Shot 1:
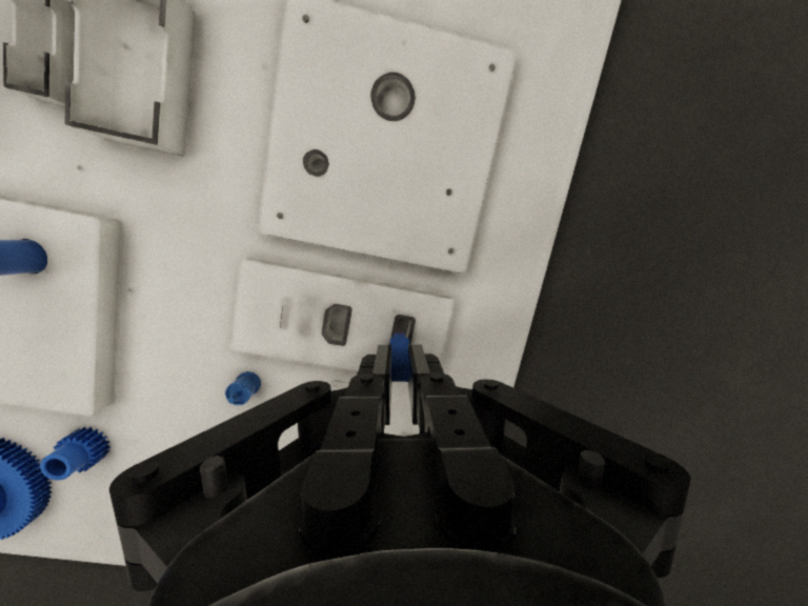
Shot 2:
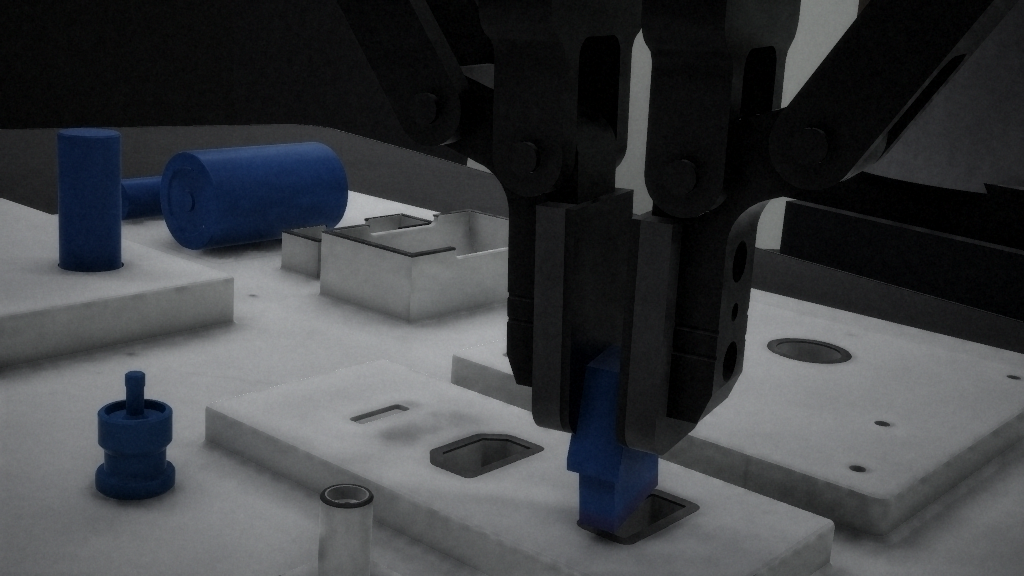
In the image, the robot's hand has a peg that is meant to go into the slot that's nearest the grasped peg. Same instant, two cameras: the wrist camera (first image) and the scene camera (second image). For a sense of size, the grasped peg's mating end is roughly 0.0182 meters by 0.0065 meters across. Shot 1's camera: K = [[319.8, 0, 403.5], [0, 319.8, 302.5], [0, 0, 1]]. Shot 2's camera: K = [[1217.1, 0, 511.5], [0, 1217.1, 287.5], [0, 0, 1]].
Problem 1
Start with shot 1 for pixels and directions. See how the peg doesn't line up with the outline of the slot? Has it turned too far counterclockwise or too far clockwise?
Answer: counterclockwise
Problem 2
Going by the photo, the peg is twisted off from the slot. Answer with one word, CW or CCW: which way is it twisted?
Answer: CCW
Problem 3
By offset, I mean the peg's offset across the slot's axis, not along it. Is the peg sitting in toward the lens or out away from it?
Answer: out
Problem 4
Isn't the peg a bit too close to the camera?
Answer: No
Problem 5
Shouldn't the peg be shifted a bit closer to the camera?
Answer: Yes
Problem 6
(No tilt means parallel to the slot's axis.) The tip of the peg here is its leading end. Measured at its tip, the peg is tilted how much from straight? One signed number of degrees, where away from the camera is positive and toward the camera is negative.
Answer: -7°
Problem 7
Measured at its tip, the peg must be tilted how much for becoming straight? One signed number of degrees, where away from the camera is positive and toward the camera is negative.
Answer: +7°
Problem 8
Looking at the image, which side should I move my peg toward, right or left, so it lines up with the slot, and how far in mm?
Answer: Right, 2.4 mm
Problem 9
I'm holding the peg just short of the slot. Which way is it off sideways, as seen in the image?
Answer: Left.
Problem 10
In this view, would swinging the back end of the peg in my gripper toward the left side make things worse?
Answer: Yes
